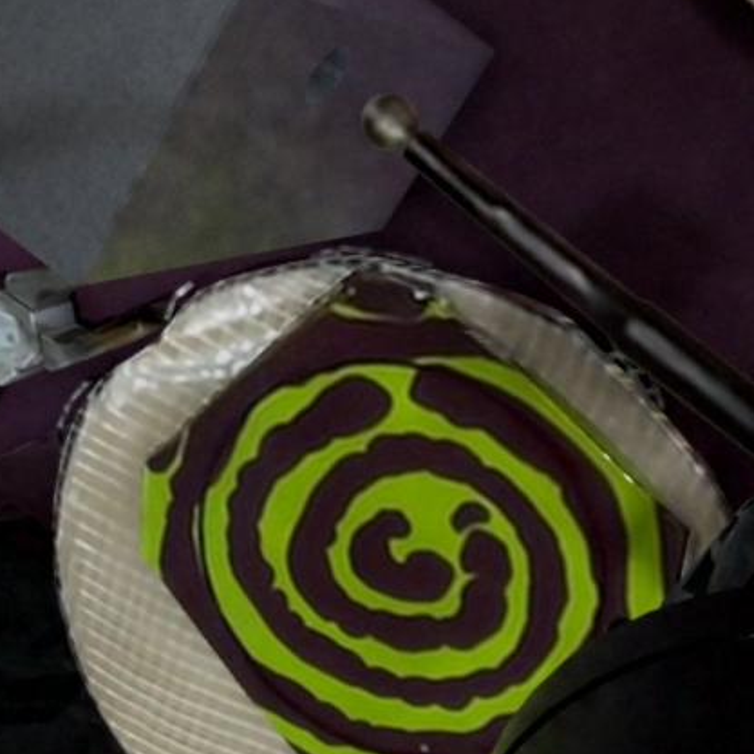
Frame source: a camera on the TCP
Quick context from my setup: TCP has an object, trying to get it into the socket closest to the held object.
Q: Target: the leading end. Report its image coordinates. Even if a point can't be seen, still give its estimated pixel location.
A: (368, 104)
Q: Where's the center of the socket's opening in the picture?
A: (327, 75)
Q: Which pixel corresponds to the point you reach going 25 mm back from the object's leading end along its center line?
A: (484, 198)
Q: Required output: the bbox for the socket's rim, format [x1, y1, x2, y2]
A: [304, 46, 350, 103]
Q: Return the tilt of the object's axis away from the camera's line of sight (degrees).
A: 74
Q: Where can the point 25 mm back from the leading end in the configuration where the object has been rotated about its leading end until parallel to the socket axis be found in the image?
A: (484, 193)
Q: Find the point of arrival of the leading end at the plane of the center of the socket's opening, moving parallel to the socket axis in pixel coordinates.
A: (334, 78)
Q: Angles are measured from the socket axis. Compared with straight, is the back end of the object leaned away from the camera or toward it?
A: Away from the camera
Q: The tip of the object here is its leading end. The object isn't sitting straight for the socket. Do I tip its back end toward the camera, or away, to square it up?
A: Toward
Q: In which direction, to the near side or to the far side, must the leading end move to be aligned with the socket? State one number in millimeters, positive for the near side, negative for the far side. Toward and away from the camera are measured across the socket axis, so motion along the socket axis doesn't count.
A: 2.9
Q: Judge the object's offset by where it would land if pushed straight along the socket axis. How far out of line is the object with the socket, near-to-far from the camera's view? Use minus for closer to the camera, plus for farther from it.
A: +2.9 mm
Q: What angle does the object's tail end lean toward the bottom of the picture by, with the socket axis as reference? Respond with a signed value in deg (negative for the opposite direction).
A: 1
